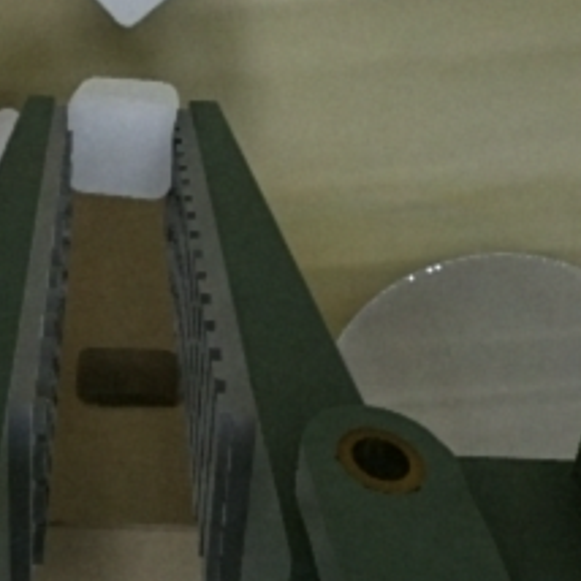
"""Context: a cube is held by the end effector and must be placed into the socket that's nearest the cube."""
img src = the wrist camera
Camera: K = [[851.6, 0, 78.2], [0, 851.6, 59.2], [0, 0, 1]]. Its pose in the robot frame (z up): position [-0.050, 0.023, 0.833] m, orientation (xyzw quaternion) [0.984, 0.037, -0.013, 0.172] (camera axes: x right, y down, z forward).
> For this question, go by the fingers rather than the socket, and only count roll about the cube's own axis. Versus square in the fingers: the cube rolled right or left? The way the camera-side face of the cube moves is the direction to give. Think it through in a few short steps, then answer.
Across its leading end, its midline runs from (73, 179) to (170, 189)
Square in the fingers, that would run from (72, 182) to (170, 185)
So it's rolled about 9° left
So: Left
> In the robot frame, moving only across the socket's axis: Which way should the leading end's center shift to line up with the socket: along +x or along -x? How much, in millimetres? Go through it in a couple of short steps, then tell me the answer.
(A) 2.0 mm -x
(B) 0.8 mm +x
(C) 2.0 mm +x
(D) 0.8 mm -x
Move right ≈ 2.2 mm, along [1.00, 0.06, 0.03]
Move farther from the camera ≈ -6.9 mm, along [0.03, 0.00, -1.00]
x: 2.2 × 1.0 + -6.9 × 0.03 = 2.0 mm
So: C
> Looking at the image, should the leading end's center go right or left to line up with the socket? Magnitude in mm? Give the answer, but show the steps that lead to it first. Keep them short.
Leading end at (121, 184), socket at (128, 376)
Gap along the axis ≈ 31.7 mm
Pushed straight in, it lands at (116, 347)
Its miss has a component of 12.8 px left
Scale that way ≈ 5.95 px/mm
Offset = 12.8 / 5.95 = 2.2 mm
So: 2.2 mm right
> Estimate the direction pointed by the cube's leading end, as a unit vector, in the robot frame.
[0.05, -1.00, 0.07]
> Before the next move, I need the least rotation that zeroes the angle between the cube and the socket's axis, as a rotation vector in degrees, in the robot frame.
[4, 0, 0]
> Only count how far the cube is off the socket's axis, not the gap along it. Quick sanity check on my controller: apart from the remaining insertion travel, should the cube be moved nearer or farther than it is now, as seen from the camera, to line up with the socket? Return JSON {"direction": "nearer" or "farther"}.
{"direction": "nearer"}
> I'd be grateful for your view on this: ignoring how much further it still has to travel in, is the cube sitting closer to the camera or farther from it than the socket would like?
farther
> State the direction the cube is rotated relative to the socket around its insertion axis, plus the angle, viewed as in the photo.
clockwise, 9°
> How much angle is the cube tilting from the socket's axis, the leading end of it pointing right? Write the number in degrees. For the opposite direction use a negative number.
0
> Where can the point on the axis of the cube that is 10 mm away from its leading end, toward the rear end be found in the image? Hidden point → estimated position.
(123, 125)
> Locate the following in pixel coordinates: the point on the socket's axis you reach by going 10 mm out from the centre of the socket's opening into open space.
(130, 325)
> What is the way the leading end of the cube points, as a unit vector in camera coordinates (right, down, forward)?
[-0.02, 0.96, 0.28]
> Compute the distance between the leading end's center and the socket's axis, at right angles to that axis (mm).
7.3
